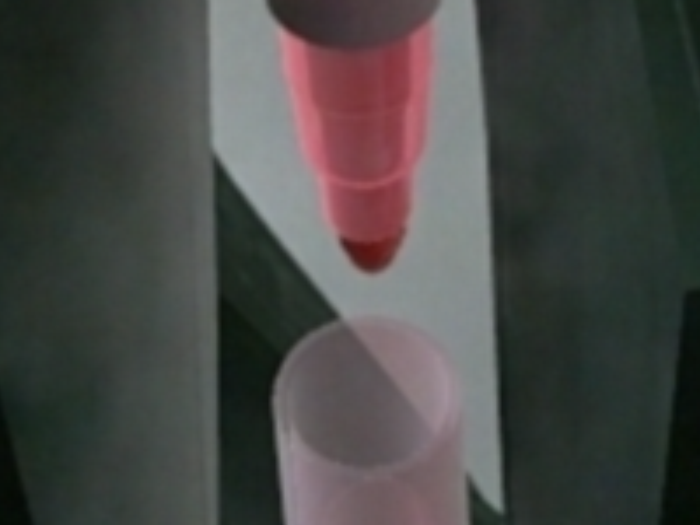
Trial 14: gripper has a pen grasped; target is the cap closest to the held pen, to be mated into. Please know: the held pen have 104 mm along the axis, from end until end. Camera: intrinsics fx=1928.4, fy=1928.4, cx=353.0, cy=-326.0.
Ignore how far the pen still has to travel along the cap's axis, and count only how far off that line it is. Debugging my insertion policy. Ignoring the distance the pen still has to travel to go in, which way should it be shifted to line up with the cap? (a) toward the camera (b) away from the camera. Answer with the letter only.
a
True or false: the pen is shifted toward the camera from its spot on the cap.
False
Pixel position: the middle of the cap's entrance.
[368, 394]
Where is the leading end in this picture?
[370, 269]
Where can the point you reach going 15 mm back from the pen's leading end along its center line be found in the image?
[360, 118]
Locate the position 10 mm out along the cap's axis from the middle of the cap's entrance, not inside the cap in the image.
[361, 299]
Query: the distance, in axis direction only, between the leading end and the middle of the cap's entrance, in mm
2.9
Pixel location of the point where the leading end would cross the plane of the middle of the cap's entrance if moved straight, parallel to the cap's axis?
[372, 295]
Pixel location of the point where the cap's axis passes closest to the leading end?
[366, 367]
